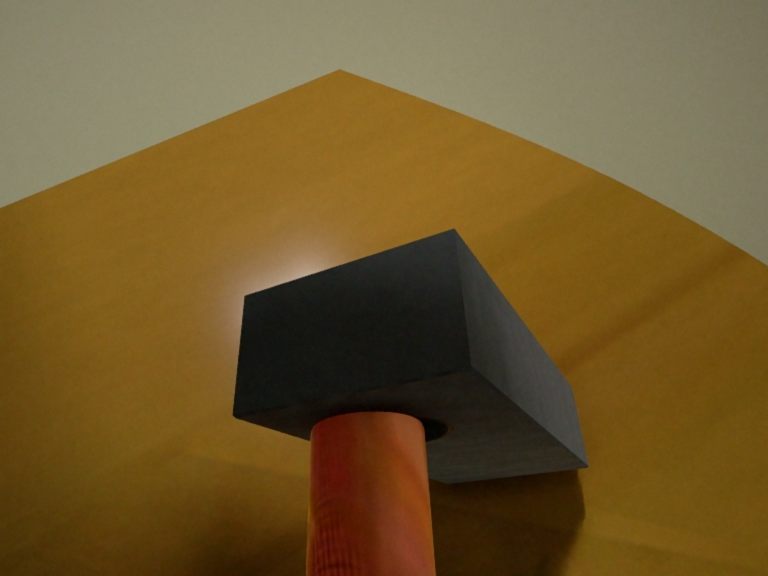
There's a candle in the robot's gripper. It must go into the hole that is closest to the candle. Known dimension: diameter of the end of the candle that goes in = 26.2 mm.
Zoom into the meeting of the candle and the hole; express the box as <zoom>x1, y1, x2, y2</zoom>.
<zoom>220, 296, 500, 576</zoom>
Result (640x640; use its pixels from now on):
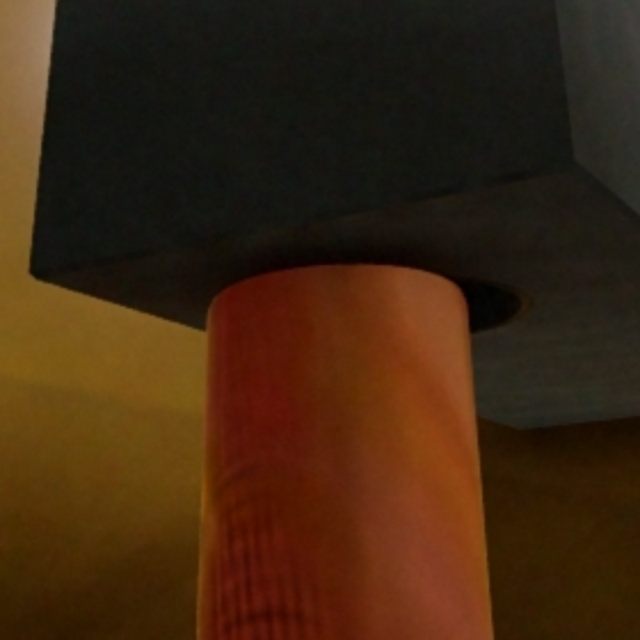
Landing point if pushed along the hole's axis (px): [336, 285]
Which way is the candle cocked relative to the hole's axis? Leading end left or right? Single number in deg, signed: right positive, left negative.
-1
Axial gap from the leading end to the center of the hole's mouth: 2 mm
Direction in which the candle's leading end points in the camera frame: [-0.05, -0.85, 0.52]
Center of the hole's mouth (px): [391, 312]
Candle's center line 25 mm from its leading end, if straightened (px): [343, 580]
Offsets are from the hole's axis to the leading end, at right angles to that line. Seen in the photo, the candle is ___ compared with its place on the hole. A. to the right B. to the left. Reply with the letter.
B
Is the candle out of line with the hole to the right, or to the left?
left
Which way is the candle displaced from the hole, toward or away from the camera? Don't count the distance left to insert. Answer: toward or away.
toward
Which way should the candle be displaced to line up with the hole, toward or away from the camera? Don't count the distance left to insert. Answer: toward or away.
away
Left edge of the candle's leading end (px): [207, 310]
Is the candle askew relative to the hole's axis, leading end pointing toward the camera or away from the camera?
Away
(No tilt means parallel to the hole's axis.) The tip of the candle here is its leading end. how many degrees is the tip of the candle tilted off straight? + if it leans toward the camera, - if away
-3°
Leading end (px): [337, 304]
